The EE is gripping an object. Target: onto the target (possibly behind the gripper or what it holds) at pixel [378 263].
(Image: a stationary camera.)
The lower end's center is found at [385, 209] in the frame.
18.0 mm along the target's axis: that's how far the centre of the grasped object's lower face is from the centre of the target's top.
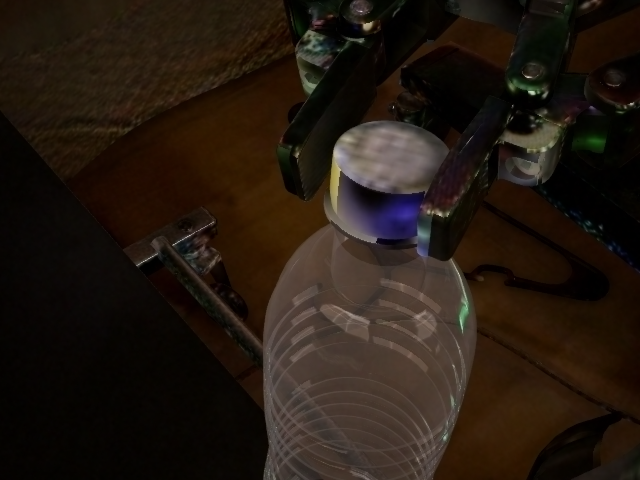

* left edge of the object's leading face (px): [323, 200]
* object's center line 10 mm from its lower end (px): [390, 179]
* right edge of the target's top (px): [447, 274]
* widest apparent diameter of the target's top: 137 px
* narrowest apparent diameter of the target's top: 108 px
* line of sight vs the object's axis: 50°
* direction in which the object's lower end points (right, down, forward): [-0.08, 0.74, 0.67]
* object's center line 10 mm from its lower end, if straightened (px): [389, 183]
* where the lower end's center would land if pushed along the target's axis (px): [379, 252]
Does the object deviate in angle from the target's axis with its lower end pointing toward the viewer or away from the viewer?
toward
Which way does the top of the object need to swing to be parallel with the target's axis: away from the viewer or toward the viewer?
toward
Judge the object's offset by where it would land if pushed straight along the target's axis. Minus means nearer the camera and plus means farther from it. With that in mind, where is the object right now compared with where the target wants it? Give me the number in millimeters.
+3.9 mm
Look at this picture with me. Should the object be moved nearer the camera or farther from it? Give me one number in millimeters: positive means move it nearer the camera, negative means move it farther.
+3.9 mm
